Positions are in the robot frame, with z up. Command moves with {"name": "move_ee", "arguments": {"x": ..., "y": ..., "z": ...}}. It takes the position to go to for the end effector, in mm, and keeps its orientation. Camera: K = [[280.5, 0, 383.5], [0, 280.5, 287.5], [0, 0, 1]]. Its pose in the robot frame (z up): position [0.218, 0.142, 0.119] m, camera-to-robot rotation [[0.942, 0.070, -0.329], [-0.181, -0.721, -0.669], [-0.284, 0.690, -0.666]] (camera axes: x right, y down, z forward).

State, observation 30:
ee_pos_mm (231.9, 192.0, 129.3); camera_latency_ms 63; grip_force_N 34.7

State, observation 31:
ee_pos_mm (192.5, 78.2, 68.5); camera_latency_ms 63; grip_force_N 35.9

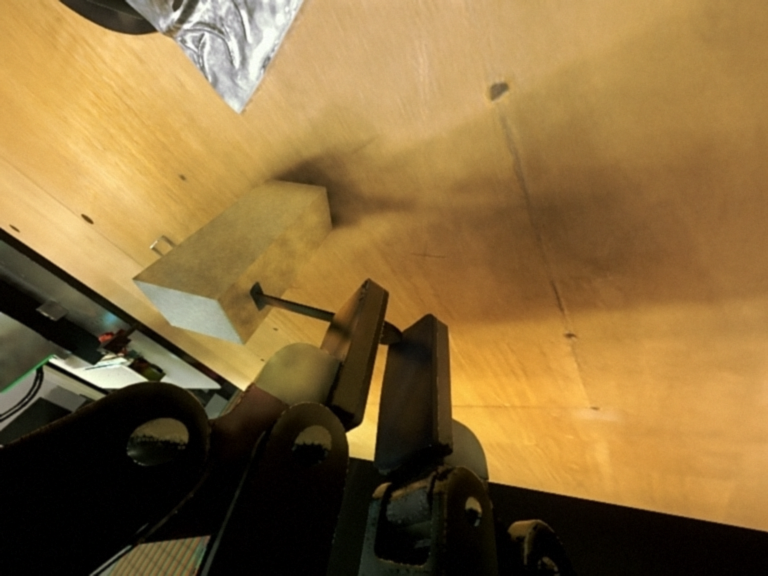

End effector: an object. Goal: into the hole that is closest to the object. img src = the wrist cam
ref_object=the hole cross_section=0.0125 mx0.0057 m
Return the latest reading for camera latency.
63 ms

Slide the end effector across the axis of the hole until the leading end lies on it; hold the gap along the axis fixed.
{"name": "move_ee", "arguments": {"x": 192.2, "y": 76.4, "z": 66.9}}

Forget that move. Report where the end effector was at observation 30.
(231.9, 192.0, 129.3)
